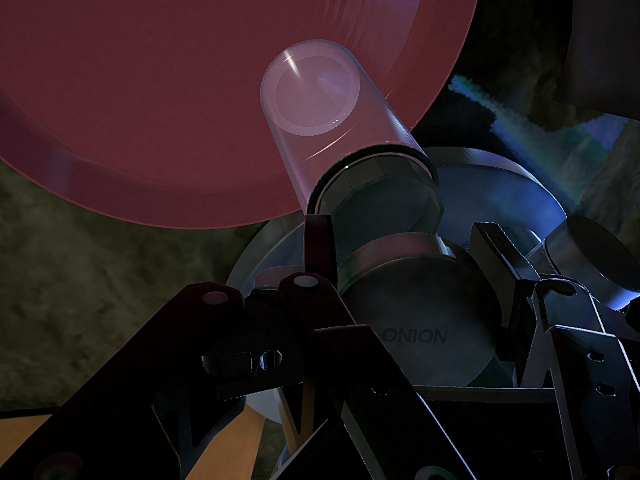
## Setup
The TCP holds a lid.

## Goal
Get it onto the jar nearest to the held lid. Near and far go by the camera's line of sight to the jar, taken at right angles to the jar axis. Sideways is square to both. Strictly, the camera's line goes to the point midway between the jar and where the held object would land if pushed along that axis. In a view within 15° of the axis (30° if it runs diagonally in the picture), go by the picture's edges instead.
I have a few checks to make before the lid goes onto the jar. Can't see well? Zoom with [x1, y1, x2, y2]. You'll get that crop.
[290, 70, 580, 360]
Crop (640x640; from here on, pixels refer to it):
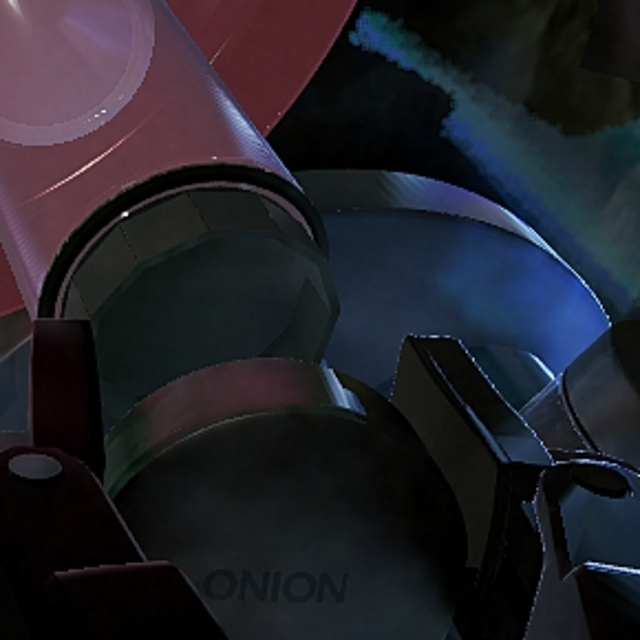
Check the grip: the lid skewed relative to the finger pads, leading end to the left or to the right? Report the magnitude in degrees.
0°
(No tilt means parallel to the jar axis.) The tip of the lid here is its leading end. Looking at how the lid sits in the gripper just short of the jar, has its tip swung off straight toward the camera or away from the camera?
Its tip has swung 21° away from the camera.
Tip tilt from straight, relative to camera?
21° away from the camera.
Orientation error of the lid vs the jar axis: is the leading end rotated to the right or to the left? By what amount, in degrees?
Right, 4°
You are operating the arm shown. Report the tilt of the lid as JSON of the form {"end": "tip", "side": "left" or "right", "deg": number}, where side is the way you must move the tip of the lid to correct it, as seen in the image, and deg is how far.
{"end": "tip", "side": "left", "deg": 4}
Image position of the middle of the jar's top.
[210, 341]
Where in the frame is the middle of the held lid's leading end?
[254, 525]
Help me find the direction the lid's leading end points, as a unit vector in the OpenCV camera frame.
[-0.04, -0.41, 0.91]
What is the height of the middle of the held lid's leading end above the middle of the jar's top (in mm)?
31.0 mm
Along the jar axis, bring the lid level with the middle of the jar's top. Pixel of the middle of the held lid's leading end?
[170, 359]
